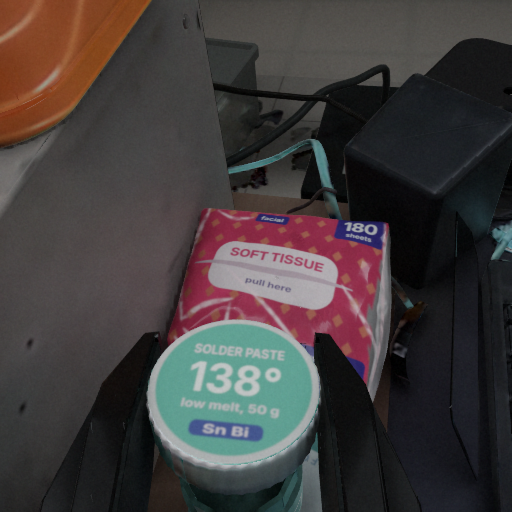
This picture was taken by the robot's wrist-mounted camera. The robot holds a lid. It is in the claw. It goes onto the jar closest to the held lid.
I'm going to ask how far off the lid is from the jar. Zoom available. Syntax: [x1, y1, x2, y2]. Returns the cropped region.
[90, 242, 360, 512]
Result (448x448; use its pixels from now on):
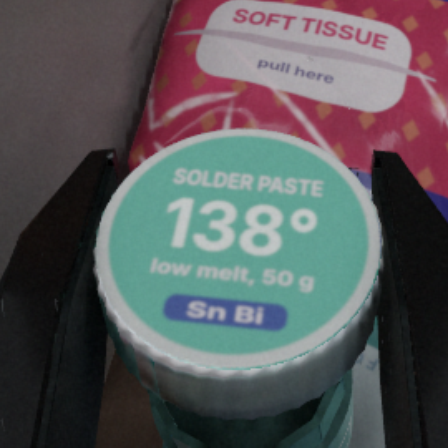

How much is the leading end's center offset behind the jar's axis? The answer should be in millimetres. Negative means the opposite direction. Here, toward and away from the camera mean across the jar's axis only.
-1

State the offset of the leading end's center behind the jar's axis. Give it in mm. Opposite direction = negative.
-1

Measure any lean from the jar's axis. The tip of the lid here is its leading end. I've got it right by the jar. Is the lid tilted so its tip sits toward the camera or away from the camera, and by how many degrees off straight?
Tip toward the camera, 6°

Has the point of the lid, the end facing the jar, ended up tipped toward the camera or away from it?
Toward the camera

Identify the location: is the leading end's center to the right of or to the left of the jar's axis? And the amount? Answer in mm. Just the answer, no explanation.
3 mm right

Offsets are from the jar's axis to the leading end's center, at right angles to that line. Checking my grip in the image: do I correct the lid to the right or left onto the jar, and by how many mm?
Left, 3 mm

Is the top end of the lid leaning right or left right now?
Right

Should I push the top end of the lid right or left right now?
Left

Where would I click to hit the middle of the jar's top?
(243, 356)

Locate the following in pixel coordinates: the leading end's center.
(241, 286)

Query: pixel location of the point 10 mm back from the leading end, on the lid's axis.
(239, 243)

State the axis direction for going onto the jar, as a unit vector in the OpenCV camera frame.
[0.09, 0.65, 0.75]

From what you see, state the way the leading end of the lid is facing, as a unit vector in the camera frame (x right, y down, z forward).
[0.01, 0.75, 0.66]

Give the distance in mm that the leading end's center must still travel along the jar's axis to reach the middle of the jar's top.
27 mm

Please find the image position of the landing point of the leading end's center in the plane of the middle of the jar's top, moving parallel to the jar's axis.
(262, 358)
